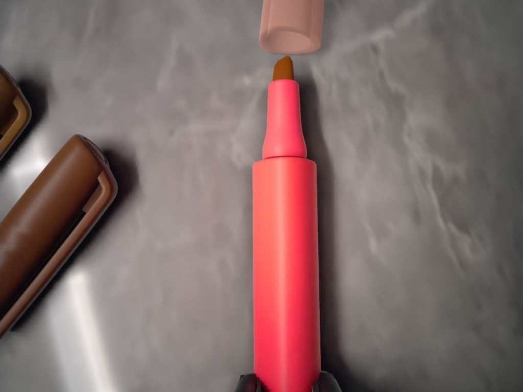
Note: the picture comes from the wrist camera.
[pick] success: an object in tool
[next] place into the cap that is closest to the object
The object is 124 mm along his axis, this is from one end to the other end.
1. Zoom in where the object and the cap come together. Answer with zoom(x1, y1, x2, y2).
zoom(180, 0, 350, 170)
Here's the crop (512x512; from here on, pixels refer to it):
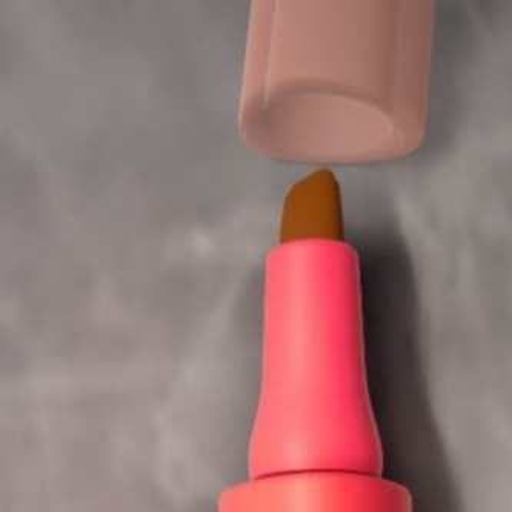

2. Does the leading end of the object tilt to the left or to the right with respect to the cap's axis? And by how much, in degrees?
Left, 6 degrees

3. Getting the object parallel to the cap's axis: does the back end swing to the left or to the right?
Left

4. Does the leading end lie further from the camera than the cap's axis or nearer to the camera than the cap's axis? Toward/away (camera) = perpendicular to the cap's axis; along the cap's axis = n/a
Nearer

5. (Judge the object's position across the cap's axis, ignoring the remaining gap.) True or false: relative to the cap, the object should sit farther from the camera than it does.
True

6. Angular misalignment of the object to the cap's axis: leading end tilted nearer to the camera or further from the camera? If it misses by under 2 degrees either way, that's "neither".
neither
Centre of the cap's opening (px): [326, 127]
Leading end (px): [316, 167]
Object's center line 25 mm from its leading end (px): [320, 472]
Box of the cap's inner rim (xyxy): [262, 95, 390, 155]
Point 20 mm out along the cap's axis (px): [303, 363]
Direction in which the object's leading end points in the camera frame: [-0.01, -1.00, 0.09]
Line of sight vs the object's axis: 66 degrees
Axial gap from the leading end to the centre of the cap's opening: 4.3 mm
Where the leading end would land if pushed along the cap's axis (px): [321, 116]
